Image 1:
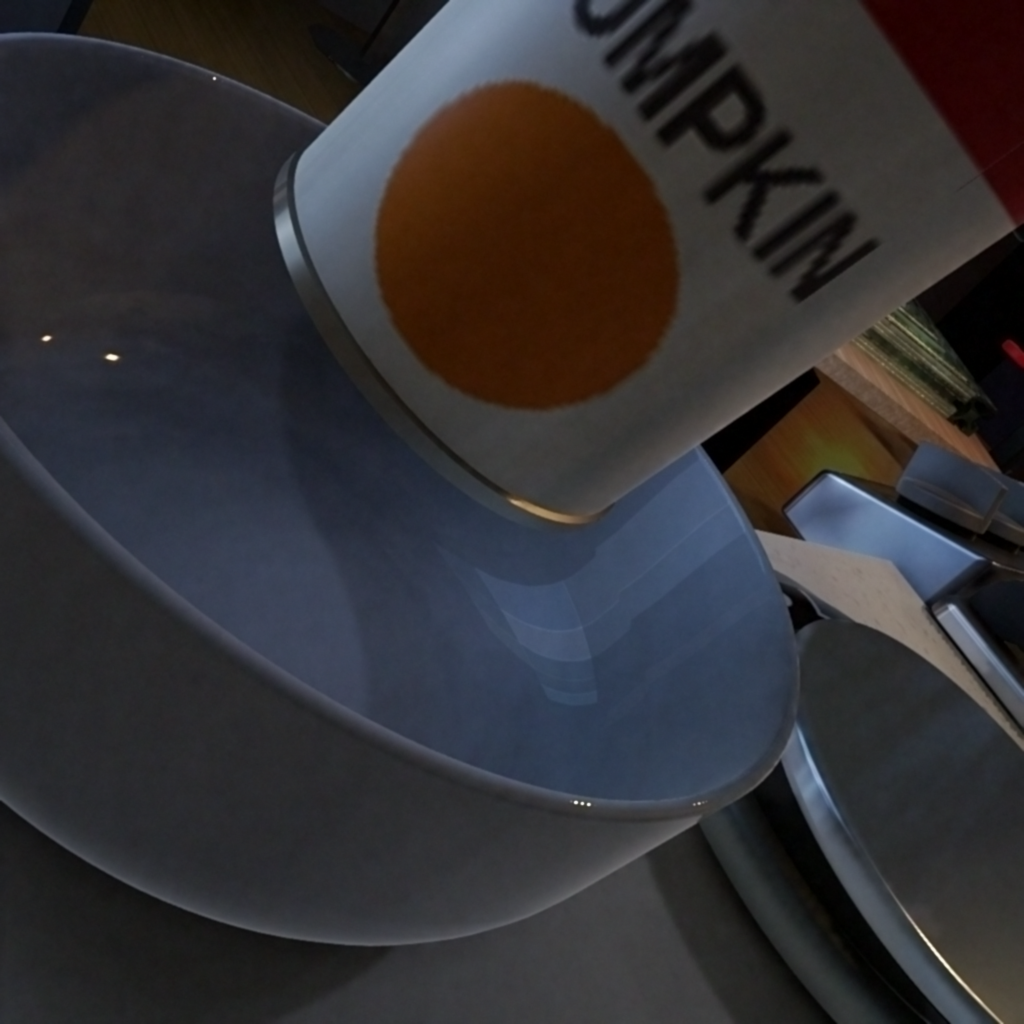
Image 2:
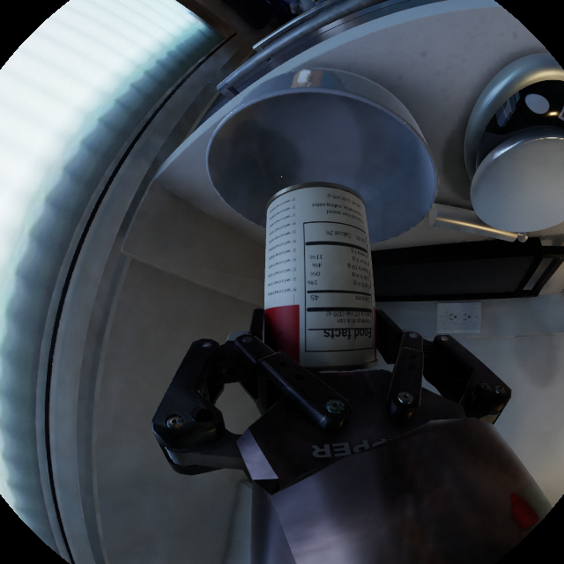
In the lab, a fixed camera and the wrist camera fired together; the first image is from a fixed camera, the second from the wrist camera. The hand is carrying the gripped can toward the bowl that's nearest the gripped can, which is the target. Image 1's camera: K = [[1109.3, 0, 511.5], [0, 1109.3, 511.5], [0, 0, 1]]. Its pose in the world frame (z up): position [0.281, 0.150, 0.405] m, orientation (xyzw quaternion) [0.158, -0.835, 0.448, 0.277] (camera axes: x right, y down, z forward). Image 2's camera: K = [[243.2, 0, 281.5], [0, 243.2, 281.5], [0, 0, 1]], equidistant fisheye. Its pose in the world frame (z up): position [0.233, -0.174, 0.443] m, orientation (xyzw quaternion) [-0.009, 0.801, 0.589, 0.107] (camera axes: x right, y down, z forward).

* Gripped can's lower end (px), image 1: (459, 335)
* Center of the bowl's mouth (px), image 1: (423, 373)
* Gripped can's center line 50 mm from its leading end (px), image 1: (703, 130)
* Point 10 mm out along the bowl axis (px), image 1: (456, 331)
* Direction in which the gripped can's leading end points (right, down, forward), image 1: [-0.73, 0.52, 0.45]
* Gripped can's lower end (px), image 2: (316, 211)
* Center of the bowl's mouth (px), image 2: (319, 192)
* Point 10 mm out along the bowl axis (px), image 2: (317, 202)
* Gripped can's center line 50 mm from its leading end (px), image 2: (318, 274)
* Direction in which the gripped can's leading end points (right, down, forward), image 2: [0.01, -0.97, 0.23]
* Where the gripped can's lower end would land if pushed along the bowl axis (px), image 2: (317, 198)
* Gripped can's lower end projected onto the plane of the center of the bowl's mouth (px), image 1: (415, 390)

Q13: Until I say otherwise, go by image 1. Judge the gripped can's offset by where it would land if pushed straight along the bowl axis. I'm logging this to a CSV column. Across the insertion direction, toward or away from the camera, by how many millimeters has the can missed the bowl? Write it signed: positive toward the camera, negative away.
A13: 7

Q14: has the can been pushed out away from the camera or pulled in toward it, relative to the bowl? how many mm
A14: pulled in toward the camera, 7 mm

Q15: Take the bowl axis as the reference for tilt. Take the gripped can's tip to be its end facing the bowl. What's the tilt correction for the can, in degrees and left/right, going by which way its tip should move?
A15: 10.4° right

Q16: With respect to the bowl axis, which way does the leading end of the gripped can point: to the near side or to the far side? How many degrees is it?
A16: Far side, 2.5°

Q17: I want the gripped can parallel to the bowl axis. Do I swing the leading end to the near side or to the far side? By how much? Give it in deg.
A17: Near side, 2.5°

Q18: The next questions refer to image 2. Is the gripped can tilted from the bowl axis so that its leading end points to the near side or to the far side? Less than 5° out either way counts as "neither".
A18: neither

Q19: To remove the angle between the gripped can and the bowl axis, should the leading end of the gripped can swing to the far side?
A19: Yes

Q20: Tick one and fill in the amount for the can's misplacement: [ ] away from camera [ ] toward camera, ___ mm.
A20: Away from camera, 7 mm
